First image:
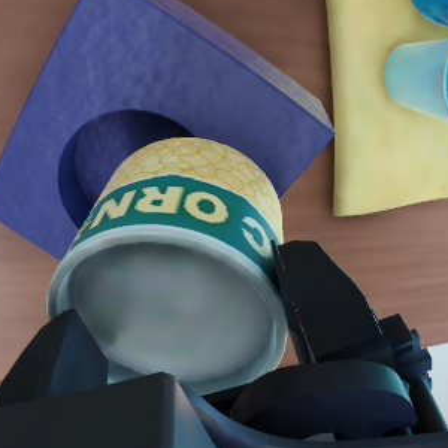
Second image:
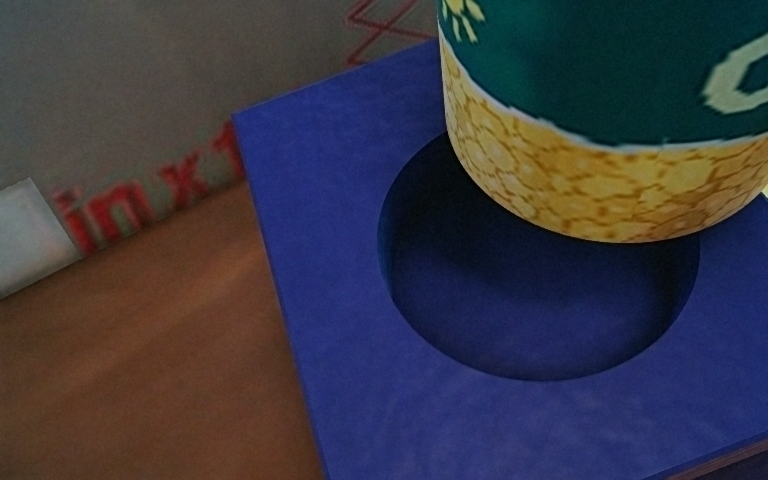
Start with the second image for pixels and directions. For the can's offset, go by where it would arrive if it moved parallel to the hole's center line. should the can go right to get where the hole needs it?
no
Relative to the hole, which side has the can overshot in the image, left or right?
Right
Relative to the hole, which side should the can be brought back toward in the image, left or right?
Left
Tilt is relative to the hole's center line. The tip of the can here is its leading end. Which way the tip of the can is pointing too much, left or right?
It points too much to the left.
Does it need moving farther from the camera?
No.
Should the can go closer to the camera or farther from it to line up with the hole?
Closer
